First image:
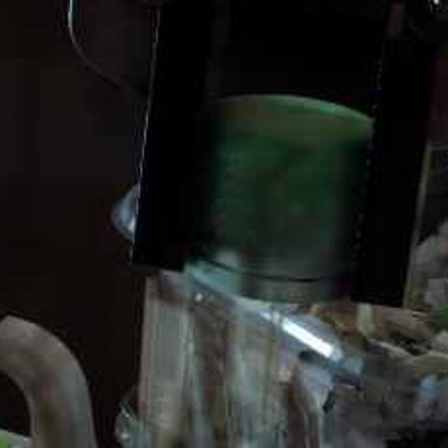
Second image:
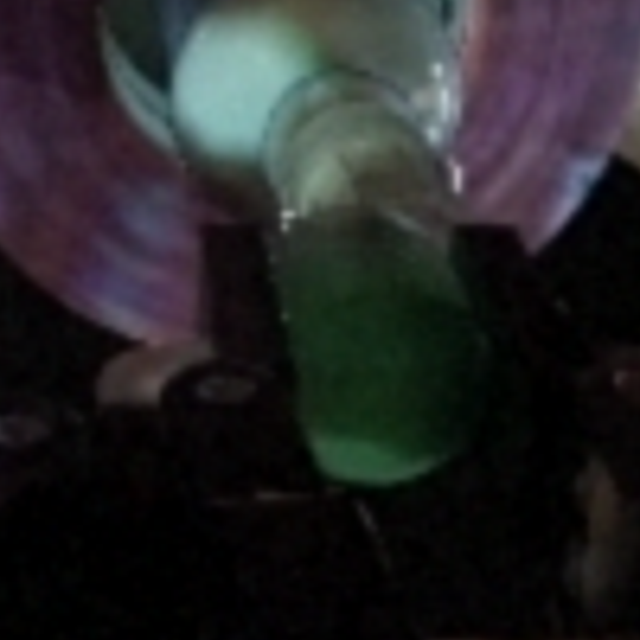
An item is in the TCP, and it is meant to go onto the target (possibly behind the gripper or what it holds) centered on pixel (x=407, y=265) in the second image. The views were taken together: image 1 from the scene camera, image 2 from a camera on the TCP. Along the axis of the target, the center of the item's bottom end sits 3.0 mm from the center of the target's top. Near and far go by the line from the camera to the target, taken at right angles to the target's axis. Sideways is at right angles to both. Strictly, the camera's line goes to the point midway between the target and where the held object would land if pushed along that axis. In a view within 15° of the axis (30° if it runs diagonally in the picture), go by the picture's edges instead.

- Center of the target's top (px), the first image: (214, 291)
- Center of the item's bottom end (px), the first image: (274, 272)
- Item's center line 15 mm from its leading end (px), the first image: (285, 170)
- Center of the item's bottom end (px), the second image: (348, 295)
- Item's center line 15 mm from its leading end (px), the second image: (370, 356)
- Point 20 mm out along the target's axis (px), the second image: (447, 340)
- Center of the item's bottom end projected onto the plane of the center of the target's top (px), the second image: (344, 285)
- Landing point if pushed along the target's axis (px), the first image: (272, 292)
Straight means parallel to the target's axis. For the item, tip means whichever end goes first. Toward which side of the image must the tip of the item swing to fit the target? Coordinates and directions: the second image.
Left
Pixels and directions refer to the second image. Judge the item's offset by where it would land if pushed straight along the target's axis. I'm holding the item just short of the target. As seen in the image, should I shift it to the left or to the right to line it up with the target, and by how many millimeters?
To the right, 8 mm
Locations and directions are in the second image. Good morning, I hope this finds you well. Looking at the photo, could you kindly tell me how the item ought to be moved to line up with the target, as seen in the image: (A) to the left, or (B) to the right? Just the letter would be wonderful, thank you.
B
